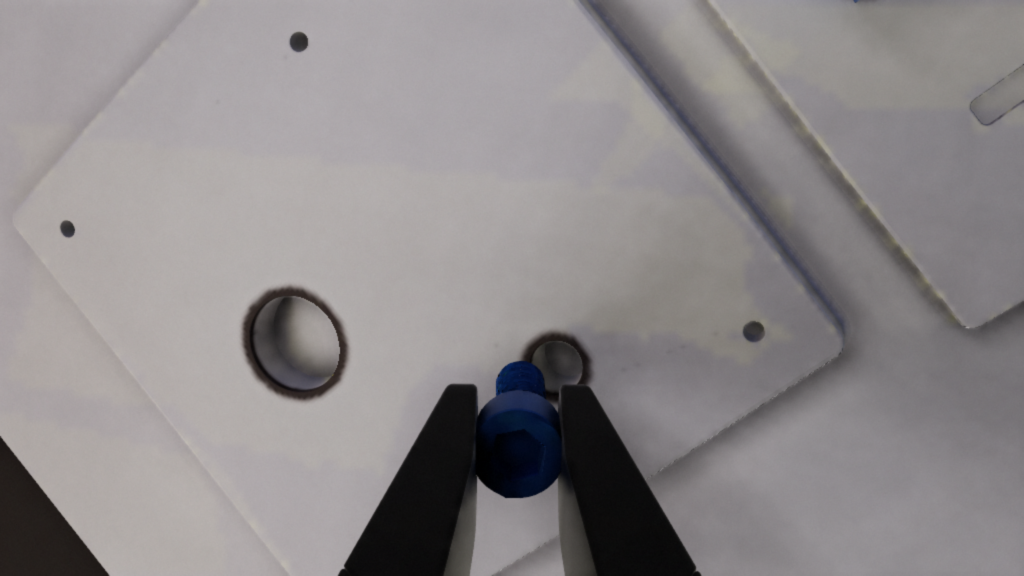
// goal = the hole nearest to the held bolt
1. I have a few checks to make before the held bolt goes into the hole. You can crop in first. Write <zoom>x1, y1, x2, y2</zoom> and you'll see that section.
<zoom>370, 240, 650, 520</zoom>
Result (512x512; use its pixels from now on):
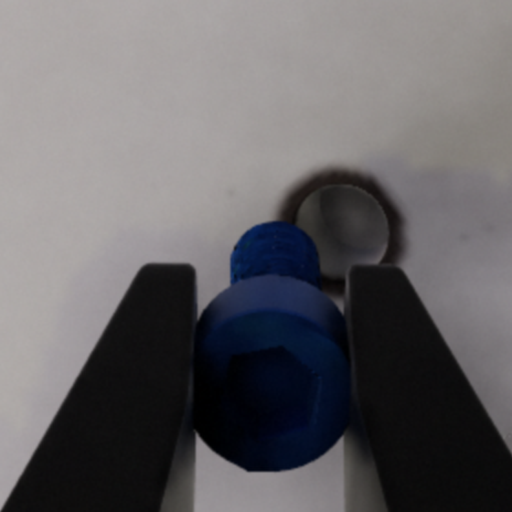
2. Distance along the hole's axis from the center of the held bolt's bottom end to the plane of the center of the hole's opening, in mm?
8 mm
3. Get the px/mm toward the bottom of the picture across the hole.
10.4
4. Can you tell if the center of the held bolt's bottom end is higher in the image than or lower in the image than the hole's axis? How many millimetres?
0 mm
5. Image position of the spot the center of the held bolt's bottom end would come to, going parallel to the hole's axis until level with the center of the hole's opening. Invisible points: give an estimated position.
(298, 235)
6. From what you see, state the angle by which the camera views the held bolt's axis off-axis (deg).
19
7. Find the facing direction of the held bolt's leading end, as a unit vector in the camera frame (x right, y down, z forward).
[0.02, -0.23, 0.97]
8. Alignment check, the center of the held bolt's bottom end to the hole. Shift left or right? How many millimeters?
4 mm right
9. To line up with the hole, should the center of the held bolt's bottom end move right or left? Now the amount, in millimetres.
4 mm right
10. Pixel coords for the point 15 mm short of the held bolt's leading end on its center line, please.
(273, 325)
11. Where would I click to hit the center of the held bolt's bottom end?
(275, 262)
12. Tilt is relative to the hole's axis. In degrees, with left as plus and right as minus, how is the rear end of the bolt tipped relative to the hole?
-15°
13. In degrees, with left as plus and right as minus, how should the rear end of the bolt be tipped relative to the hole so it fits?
+15°
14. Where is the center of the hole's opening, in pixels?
(339, 234)
